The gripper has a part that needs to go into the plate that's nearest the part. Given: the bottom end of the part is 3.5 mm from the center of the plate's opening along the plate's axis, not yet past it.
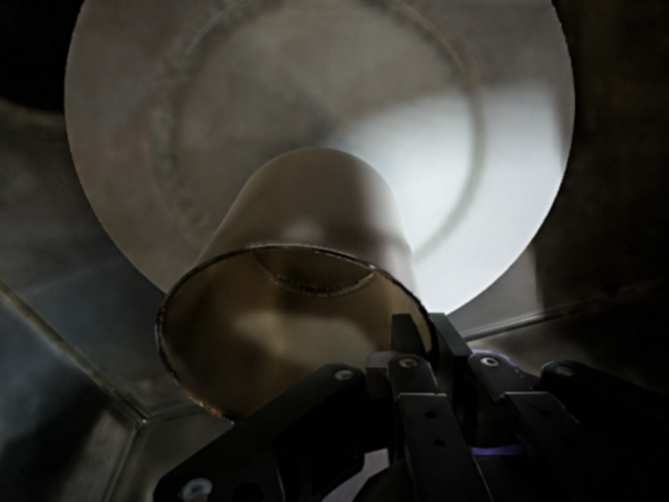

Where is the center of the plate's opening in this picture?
(317, 180)
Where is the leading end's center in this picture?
(320, 224)
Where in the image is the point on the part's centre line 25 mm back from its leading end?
(318, 256)
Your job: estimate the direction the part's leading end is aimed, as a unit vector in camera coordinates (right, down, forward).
[0.00, -0.60, 0.80]
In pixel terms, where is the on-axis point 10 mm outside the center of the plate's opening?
(317, 190)
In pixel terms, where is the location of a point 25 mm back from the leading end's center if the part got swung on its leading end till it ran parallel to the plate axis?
(319, 254)
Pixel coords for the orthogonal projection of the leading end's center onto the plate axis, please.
(317, 184)
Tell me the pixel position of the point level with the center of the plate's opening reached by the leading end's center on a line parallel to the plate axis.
(320, 220)
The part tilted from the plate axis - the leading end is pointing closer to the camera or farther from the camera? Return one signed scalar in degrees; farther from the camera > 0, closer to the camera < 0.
-2
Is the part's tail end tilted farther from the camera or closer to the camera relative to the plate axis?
farther
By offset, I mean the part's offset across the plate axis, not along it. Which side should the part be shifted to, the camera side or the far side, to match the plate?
The camera side, 21 mm.
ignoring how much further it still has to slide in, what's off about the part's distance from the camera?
it's too far
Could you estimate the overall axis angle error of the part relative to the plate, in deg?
2
